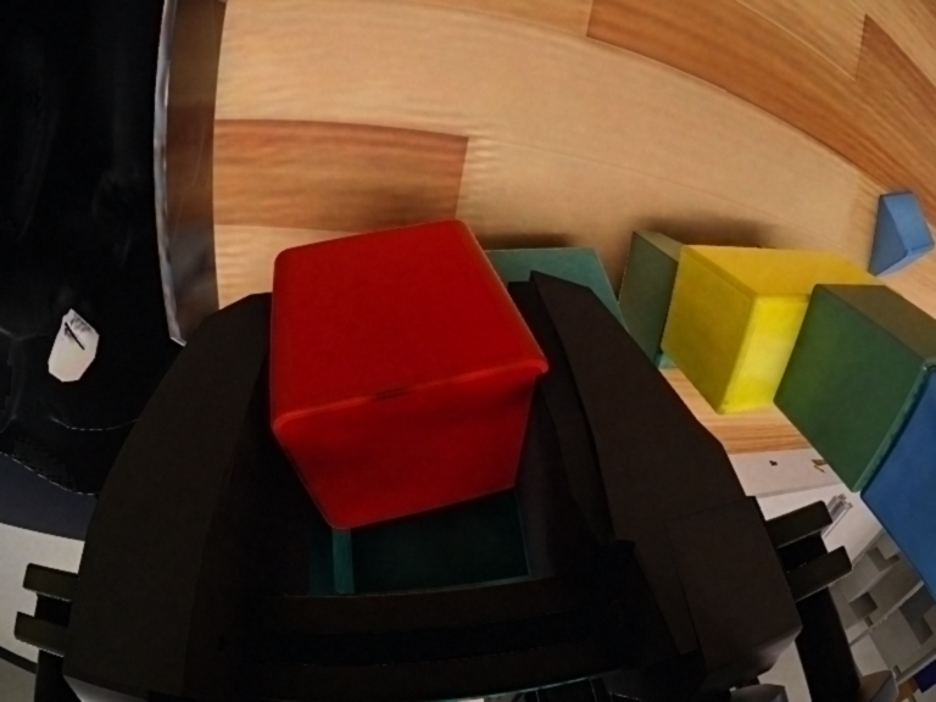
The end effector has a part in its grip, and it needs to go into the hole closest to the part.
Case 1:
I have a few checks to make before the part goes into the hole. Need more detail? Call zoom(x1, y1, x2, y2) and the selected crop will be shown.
zoom(110, 120, 650, 660)
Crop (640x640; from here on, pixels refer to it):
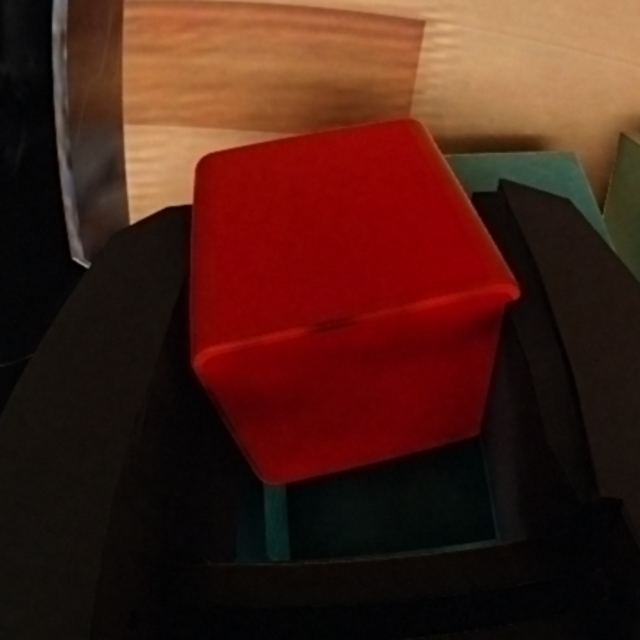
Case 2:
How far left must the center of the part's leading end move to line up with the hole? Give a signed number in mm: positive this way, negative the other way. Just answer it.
-3
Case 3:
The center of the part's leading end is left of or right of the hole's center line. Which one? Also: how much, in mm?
Left, 3 mm
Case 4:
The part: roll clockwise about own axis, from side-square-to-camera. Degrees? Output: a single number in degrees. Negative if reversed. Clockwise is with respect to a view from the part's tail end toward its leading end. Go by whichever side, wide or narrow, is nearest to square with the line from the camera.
-5
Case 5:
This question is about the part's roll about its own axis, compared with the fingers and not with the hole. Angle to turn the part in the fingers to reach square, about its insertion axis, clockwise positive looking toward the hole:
+10°
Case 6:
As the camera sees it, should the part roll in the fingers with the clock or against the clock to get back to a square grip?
with the clock
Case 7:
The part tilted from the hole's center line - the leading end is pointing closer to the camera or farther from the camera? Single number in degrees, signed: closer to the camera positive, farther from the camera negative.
12
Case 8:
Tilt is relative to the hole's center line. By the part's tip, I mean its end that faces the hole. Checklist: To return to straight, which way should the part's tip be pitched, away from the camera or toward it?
The tip should be pitched 12° away from the camera.
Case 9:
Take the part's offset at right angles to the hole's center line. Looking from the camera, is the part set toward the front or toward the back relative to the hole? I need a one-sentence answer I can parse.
It is set toward the back.
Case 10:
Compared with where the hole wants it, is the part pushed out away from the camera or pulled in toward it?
Pushed out
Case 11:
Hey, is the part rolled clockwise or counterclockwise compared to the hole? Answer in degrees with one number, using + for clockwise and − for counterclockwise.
-9
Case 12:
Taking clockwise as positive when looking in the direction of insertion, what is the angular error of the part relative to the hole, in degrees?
-9°
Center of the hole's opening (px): [381, 431]
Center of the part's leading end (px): [352, 368]
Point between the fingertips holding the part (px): [347, 268]
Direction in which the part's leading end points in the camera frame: [-0.02, 0.70, 0.72]
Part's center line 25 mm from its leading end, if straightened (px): [335, 270]
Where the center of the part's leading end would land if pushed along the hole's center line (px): [354, 382]
